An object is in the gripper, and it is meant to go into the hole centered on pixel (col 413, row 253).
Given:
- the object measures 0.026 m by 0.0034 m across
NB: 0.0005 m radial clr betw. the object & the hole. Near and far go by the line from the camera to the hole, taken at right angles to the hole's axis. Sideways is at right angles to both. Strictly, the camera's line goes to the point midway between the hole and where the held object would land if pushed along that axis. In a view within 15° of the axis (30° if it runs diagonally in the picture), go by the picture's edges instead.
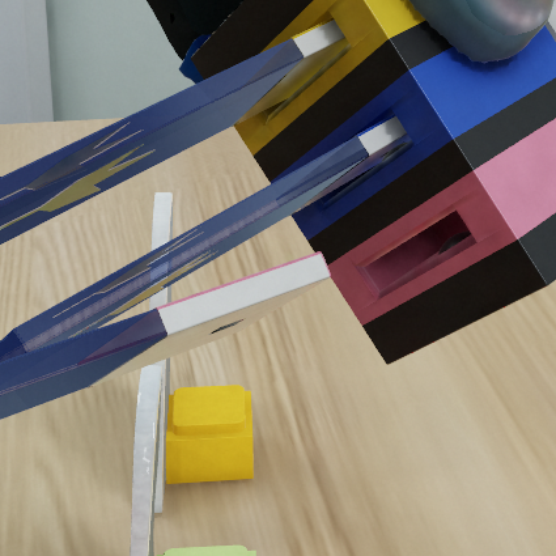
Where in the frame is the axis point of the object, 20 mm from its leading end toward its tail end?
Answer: (135, 344)

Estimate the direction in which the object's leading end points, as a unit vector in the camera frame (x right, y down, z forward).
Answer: [0.72, -0.24, 0.65]

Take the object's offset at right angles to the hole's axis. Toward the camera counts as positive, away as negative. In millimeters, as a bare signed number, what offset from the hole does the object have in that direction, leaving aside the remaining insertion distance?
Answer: 12.8

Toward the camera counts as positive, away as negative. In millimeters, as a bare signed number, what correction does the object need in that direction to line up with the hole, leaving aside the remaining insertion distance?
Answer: -12.8

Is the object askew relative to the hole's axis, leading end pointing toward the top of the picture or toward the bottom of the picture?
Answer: Down

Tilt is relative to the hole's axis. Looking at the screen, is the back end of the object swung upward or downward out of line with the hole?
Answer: upward

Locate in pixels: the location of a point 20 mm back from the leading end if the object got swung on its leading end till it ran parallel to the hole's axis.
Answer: (149, 375)

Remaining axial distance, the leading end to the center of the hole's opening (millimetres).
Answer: 29.6 mm

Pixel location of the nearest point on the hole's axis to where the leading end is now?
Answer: (260, 355)

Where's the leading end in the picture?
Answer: (278, 293)

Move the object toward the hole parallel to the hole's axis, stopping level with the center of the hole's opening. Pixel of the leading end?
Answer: (437, 192)
